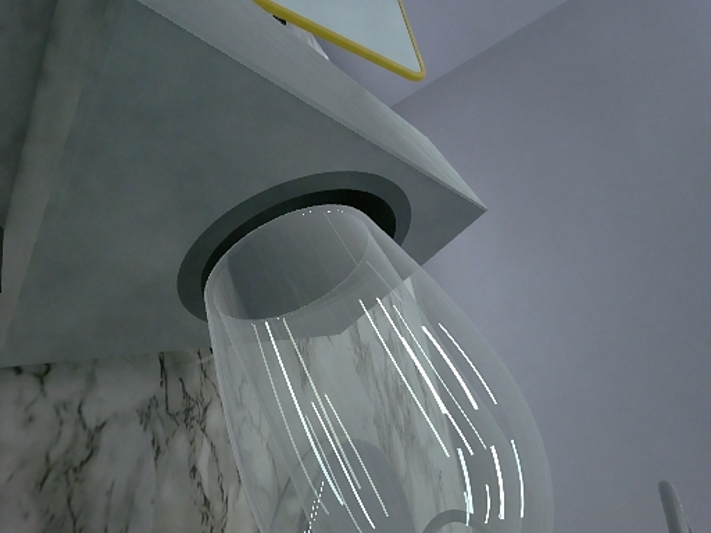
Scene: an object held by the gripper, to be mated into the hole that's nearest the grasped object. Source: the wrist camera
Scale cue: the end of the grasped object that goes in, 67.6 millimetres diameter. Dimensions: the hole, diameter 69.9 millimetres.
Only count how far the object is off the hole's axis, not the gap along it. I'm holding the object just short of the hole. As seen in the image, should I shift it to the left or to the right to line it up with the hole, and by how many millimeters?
To the right, 4.0 mm
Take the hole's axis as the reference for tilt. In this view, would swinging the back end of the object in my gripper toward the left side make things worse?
No
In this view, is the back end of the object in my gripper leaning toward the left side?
No
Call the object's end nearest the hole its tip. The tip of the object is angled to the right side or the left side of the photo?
It is angled to the left side.
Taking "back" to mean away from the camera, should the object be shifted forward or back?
back
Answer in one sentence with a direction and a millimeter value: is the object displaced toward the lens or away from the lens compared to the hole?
It is displaced 5.3 mm toward the lens.
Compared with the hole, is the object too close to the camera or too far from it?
Too close
